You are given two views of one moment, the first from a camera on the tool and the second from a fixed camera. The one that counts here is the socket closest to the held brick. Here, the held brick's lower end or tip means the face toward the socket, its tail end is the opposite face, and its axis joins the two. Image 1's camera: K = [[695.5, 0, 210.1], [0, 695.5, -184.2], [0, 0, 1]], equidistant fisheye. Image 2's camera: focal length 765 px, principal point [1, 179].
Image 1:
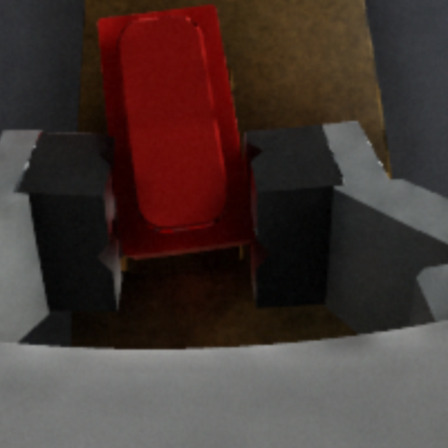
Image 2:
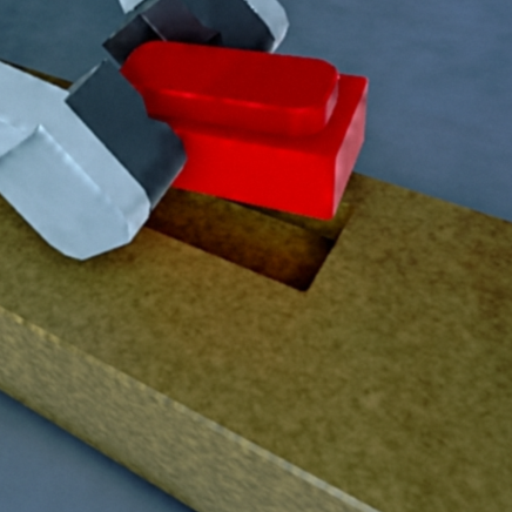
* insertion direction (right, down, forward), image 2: [0.17, 0.71, 0.69]
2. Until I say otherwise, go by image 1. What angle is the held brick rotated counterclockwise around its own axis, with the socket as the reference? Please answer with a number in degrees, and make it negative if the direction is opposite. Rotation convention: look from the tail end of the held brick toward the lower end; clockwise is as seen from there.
6.8
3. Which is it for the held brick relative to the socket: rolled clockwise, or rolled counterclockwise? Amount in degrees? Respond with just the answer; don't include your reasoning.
6.8 degrees counterclockwise
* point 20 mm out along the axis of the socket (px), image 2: [223, 101]
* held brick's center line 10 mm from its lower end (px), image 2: [223, 97]
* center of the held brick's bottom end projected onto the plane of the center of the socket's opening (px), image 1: [179, 160]
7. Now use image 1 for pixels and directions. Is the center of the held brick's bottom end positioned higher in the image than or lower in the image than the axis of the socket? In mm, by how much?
0.9 mm higher
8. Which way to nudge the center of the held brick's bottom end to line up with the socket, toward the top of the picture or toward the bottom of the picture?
down
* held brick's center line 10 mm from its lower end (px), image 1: [171, 125]
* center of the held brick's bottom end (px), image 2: [227, 155]
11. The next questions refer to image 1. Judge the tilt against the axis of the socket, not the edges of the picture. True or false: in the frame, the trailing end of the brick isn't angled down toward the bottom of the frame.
False
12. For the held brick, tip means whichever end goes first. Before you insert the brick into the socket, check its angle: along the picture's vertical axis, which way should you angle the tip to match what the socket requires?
Down
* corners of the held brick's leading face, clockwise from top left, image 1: [105, 42], [215, 29], [253, 243], [130, 259]
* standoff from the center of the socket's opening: 10.9 mm
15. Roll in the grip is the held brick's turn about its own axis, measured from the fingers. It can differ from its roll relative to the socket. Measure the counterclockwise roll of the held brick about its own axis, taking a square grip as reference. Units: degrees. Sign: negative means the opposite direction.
6.4
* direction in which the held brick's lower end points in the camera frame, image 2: [0.24, 0.72, 0.65]
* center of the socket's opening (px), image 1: [178, 165]
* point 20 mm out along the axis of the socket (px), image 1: [170, 128]
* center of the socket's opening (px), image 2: [219, 206]
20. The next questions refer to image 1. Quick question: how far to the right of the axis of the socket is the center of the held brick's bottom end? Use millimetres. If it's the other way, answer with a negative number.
0.1
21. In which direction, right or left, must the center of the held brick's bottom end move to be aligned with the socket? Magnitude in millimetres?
0.1 mm left
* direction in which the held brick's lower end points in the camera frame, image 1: [0.00, 0.62, 0.79]
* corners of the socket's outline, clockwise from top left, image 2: [151, 136], [356, 207], [305, 293], [93, 205]
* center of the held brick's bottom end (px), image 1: [175, 141]
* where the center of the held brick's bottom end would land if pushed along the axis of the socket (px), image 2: [224, 208]
